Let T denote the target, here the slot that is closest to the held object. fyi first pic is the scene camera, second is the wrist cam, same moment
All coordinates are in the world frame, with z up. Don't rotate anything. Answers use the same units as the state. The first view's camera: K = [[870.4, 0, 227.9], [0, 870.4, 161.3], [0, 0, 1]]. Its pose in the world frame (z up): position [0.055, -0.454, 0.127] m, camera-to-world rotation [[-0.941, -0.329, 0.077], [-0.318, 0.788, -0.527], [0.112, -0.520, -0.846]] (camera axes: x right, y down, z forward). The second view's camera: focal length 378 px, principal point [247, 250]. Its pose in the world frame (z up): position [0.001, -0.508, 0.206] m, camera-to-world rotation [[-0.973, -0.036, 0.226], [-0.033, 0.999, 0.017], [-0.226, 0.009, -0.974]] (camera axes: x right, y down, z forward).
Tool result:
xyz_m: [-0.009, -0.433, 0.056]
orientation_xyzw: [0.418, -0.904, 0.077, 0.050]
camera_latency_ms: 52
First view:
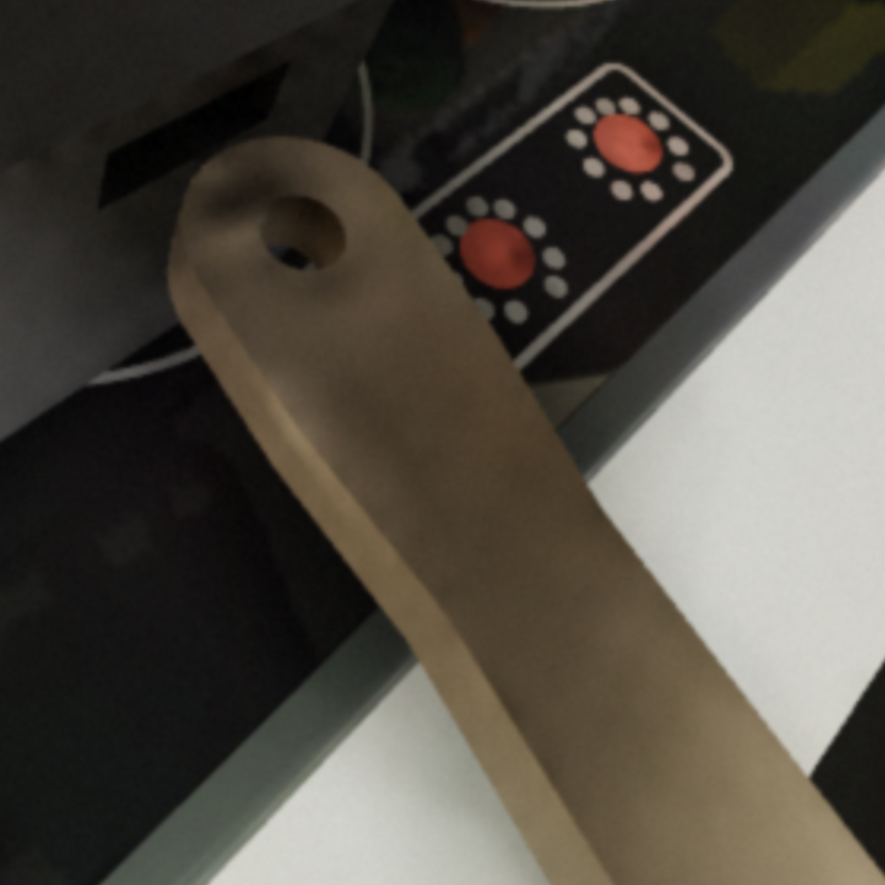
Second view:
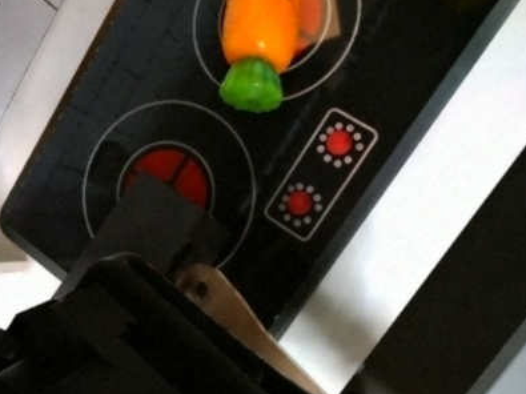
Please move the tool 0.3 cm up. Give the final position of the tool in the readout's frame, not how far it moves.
[-0.009, -0.433, 0.059]
